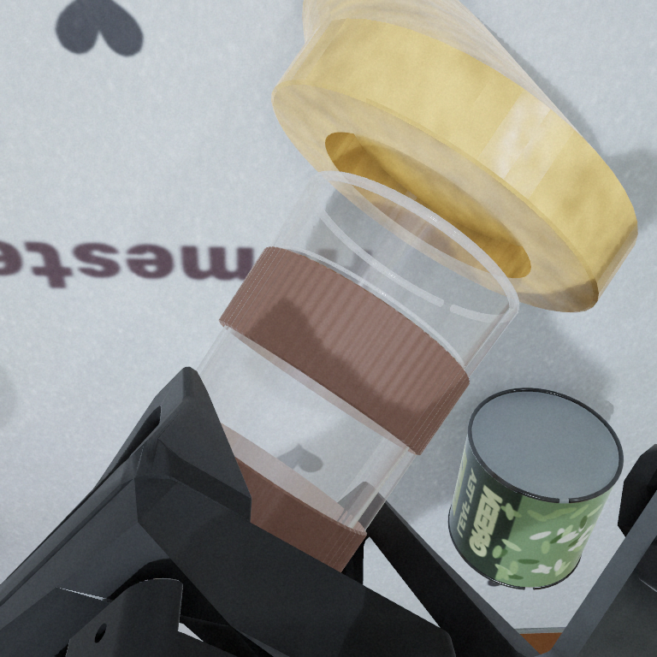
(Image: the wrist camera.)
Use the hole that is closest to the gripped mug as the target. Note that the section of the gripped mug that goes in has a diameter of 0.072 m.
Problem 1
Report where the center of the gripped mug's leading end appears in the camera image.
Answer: (410, 248)
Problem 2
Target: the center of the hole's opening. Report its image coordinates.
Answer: (424, 209)
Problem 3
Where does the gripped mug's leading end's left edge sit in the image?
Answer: (309, 181)
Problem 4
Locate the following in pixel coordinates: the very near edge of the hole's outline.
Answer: (445, 177)
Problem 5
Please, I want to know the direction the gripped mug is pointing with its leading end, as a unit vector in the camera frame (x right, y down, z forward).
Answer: [0.55, -0.82, 0.13]
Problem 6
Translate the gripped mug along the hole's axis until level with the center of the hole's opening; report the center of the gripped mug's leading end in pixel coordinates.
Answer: (435, 212)
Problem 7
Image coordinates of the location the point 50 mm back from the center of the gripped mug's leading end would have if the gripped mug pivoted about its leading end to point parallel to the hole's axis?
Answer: (316, 388)
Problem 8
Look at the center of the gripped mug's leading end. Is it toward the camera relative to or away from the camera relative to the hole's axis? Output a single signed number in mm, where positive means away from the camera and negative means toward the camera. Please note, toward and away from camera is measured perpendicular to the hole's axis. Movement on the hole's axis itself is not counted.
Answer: -4.5
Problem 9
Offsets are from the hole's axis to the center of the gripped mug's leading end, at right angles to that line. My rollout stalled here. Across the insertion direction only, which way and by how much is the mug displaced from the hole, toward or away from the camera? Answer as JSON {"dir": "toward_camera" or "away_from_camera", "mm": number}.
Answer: {"dir": "toward_camera", "mm": 4.5}
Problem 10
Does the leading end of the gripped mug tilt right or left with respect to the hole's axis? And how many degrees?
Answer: 0°
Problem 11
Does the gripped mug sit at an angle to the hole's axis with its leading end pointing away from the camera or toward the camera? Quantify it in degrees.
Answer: away, 5°
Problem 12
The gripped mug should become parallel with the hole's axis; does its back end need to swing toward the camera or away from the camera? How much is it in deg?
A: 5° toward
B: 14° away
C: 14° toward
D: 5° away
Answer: D
